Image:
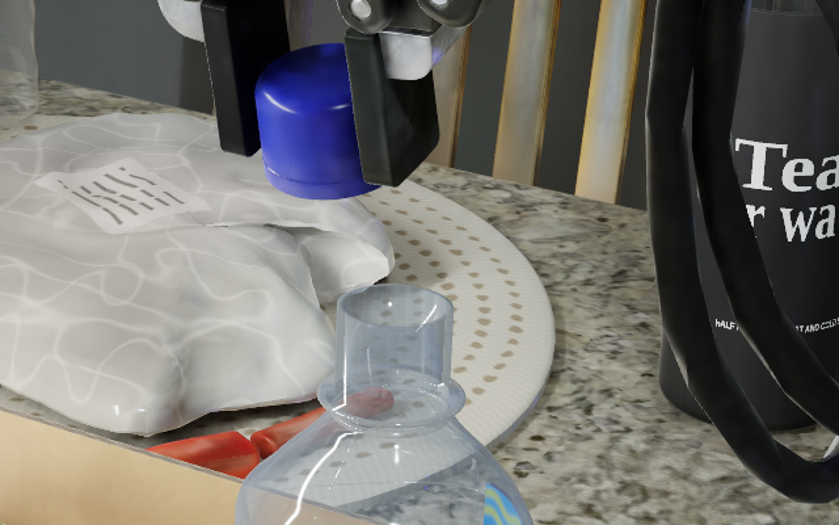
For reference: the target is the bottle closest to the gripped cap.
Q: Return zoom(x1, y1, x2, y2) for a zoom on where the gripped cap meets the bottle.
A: zoom(60, 20, 500, 460)
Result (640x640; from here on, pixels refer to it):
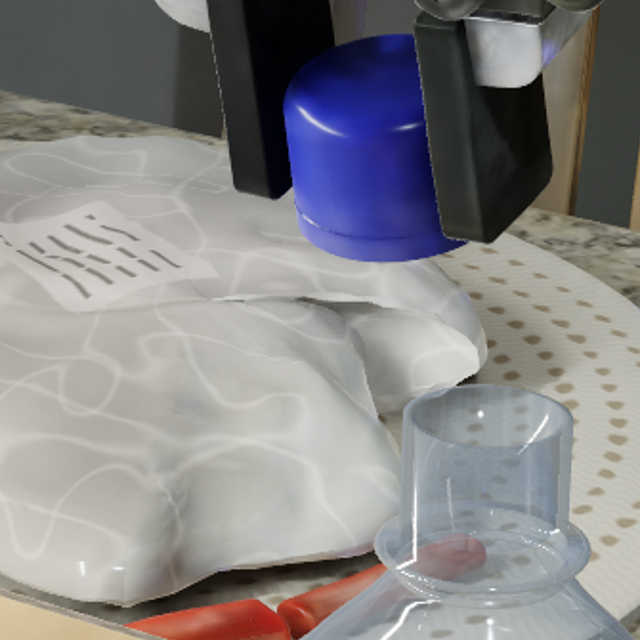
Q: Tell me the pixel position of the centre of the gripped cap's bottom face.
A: (402, 209)
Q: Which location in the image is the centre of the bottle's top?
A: (488, 417)
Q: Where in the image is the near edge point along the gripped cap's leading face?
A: (401, 263)
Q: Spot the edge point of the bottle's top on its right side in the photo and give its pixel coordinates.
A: (574, 420)
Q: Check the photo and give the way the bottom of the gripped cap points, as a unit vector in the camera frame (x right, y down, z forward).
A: [0.10, 0.84, 0.53]
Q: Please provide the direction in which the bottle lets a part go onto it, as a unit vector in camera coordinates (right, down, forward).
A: [-0.04, 0.93, 0.37]
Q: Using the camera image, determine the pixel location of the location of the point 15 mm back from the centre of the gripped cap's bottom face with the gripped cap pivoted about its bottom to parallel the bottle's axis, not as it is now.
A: (405, 111)
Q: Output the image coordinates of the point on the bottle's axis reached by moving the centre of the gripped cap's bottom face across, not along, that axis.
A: (496, 212)
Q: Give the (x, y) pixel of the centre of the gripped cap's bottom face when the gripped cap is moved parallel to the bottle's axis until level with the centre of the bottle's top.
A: (395, 413)
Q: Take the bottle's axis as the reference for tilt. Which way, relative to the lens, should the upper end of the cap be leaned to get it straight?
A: Away from the lens
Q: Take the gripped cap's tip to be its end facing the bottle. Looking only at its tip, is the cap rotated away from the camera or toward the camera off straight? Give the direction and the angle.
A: Away from the camera, 10°
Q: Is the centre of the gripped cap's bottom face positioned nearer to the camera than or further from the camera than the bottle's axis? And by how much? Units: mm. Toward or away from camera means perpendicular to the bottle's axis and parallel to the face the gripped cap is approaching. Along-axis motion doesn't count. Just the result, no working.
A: 0.0 mm
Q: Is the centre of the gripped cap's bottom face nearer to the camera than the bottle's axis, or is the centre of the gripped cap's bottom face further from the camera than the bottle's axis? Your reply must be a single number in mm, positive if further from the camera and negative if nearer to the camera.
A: 0.0
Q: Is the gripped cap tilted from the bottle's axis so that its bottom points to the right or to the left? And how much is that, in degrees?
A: 8 degrees right
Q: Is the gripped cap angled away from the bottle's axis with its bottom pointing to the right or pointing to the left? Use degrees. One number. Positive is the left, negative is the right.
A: -8
